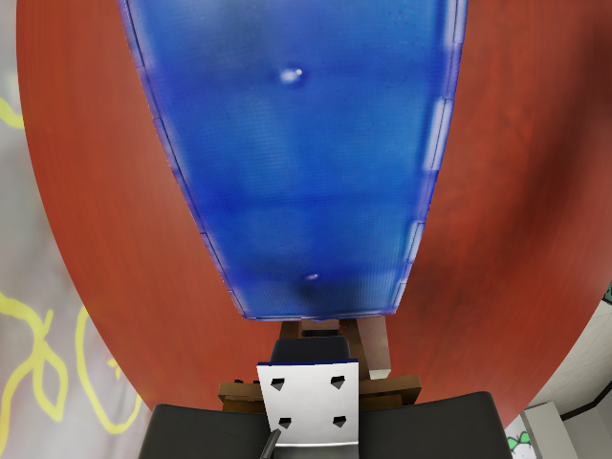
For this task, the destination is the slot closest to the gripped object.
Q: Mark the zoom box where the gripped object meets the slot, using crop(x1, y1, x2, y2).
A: crop(260, 250, 400, 390)
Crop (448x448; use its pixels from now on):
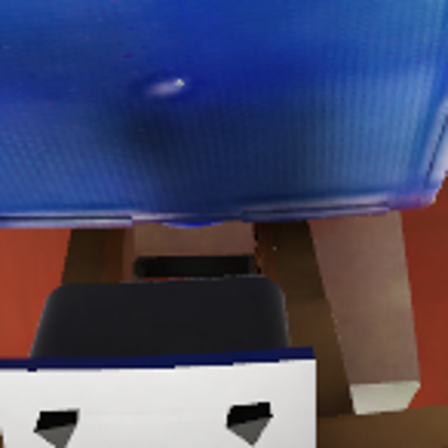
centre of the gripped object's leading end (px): (193, 221)
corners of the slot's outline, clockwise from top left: (141, 257), (254, 255), (254, 274), (140, 277)
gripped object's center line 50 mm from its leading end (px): (181, 57)
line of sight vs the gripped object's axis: 26.3 degrees
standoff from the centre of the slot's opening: 16.0 mm
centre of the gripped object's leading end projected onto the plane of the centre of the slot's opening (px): (196, 258)
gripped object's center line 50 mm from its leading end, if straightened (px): (179, 53)
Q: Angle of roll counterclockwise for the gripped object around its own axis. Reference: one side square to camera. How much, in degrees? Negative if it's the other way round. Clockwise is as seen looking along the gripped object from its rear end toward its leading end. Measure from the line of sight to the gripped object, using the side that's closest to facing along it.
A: -2.4
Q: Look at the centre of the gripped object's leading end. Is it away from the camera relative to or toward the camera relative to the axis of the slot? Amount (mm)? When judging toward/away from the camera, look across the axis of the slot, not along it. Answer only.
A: away, 1.7 mm
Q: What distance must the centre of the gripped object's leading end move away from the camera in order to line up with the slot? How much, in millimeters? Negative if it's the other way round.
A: -1.7
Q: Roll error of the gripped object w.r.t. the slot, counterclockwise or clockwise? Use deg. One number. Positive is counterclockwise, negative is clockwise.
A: 1.0
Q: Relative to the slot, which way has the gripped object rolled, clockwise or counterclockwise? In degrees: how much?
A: counterclockwise, 1.0 degrees
